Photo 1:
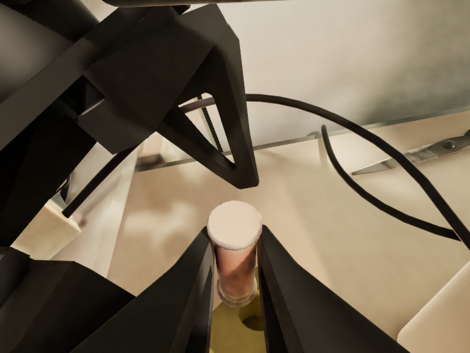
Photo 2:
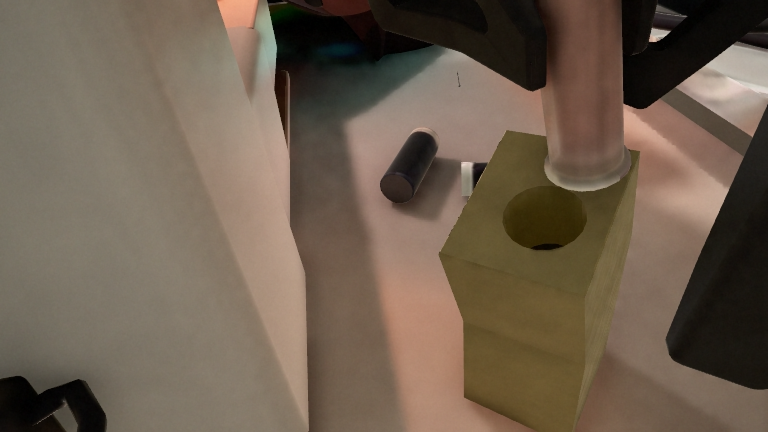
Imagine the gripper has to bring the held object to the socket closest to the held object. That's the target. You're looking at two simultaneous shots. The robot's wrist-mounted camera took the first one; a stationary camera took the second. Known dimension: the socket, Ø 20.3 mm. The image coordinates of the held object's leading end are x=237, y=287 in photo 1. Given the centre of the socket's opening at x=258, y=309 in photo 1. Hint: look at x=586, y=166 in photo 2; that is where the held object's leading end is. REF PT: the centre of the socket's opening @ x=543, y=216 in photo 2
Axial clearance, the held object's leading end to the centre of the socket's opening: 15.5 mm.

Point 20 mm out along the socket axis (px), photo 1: x=260, y=285
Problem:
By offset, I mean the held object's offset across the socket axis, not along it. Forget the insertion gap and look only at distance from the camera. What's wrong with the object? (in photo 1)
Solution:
Too far from the camera.
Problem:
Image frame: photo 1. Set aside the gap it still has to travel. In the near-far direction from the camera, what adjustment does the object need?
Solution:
Move it nearer the camera.
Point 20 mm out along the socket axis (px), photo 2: x=538, y=162
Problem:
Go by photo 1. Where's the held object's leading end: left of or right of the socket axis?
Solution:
Left
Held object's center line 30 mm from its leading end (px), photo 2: x=577, y=44
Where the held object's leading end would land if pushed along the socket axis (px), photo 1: x=236, y=304
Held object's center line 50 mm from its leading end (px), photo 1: x=234, y=226
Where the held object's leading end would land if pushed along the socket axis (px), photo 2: x=587, y=208
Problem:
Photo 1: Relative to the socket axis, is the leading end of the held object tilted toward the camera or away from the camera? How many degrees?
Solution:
Away, 9 degrees
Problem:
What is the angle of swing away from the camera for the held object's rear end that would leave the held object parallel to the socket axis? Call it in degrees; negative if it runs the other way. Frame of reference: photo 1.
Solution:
9
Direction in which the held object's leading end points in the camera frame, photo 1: [0.02, 0.67, 0.74]
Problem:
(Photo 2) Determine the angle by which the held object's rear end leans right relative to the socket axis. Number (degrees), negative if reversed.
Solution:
-2
